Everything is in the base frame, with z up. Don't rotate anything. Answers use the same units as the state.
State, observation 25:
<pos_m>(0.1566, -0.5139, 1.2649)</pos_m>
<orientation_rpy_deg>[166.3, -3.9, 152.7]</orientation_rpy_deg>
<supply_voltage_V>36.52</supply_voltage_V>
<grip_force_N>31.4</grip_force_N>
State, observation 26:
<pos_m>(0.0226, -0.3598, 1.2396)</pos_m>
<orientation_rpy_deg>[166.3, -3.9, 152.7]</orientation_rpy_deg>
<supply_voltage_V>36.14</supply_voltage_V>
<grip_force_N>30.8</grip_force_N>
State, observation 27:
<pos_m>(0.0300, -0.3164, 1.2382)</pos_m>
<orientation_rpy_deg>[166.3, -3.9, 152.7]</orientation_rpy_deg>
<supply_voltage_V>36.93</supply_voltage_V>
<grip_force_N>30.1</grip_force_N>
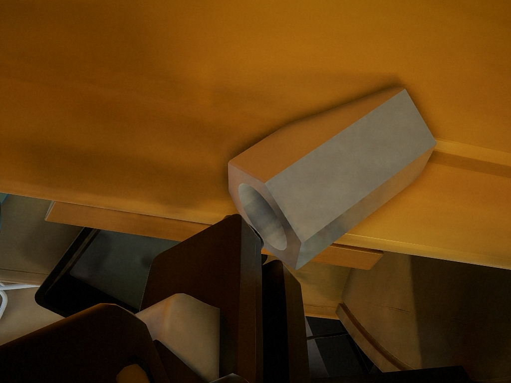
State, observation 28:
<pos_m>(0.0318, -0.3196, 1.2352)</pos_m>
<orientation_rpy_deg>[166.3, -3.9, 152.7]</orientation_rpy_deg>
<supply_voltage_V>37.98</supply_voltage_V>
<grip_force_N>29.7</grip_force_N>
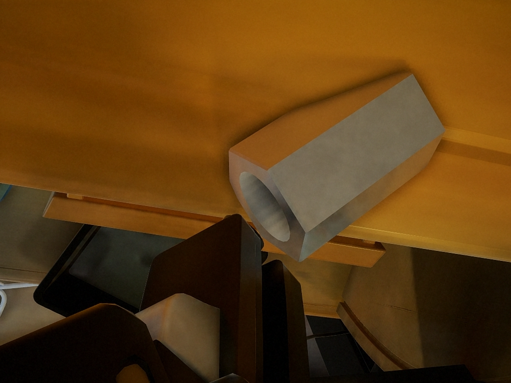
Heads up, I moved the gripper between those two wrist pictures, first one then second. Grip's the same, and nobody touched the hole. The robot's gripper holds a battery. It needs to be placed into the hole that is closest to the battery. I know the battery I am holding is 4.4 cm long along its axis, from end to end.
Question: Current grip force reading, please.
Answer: 29.7 N

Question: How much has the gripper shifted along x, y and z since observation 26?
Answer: (0.0092, 0.0402, -0.0044)
